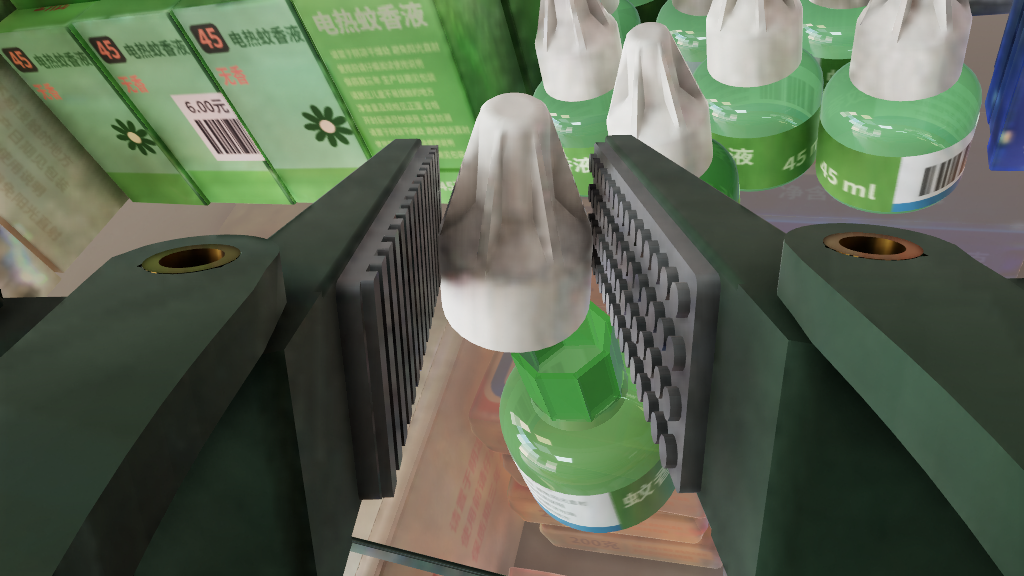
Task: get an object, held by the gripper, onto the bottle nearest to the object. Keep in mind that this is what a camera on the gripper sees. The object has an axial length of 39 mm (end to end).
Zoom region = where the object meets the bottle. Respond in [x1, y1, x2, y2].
[190, 46, 720, 576]
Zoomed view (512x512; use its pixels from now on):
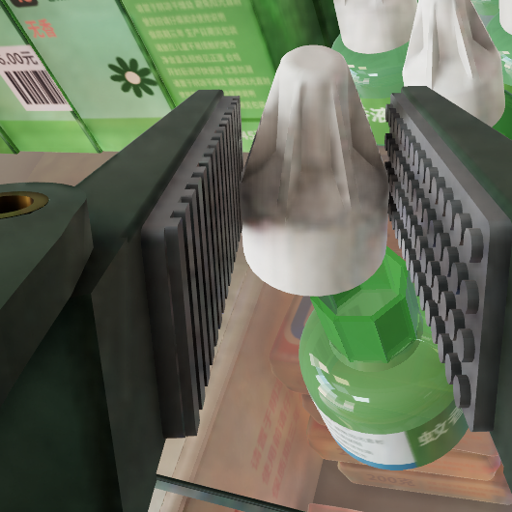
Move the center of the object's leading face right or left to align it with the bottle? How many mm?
Right, 5.6 mm
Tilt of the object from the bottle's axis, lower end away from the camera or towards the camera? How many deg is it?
Towards, 1°
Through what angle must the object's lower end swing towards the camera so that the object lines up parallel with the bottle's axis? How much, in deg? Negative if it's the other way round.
-1
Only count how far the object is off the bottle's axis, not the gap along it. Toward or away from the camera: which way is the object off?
Toward the camera
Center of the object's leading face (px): (314, 242)
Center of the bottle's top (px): (358, 280)
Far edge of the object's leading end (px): (298, 197)
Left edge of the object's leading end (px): (244, 255)
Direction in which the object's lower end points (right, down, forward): [0.01, 0.72, 0.70]
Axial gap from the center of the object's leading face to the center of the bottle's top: 16.8 mm
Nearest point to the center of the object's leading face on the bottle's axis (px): (341, 229)
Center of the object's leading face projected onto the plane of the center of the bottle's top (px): (334, 293)
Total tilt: 15°
